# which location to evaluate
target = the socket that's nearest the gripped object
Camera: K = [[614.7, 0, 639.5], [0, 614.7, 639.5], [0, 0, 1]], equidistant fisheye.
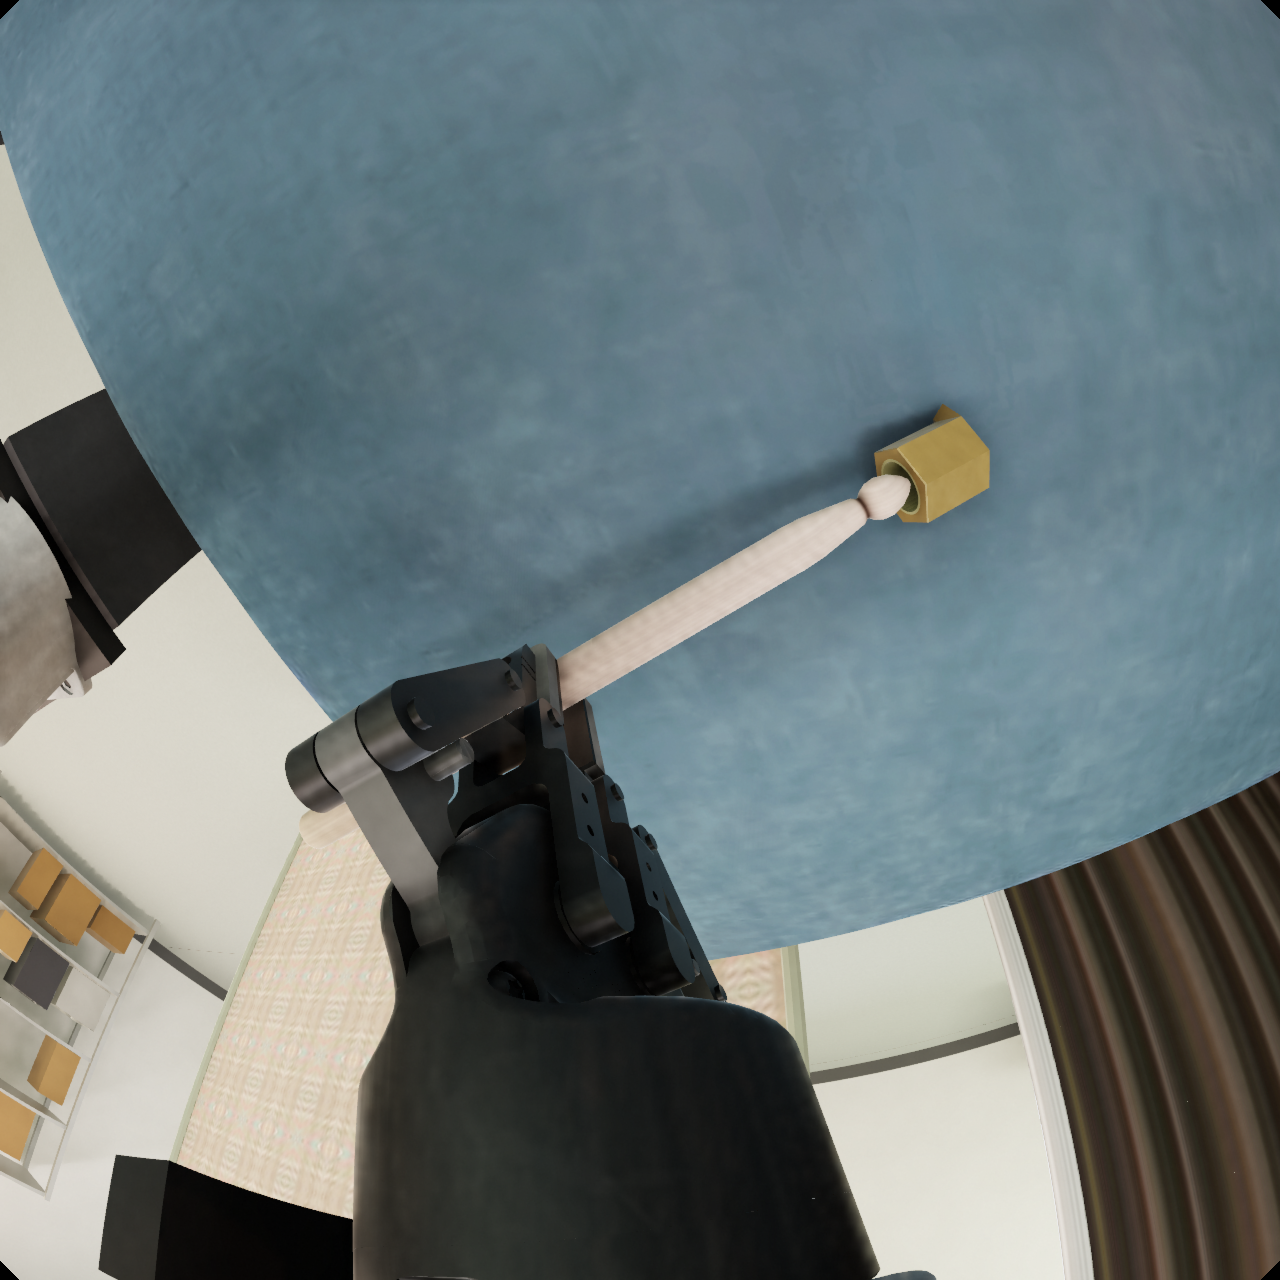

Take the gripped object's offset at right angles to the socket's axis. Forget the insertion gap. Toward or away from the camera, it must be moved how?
Away from the camera
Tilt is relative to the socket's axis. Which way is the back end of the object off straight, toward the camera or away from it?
Away from the camera, by 6°.
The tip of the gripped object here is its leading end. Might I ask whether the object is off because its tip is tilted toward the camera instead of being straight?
Yes
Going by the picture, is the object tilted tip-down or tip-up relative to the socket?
tip-up
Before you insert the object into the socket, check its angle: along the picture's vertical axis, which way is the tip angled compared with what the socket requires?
Up
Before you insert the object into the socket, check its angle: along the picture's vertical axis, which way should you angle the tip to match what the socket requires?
Down
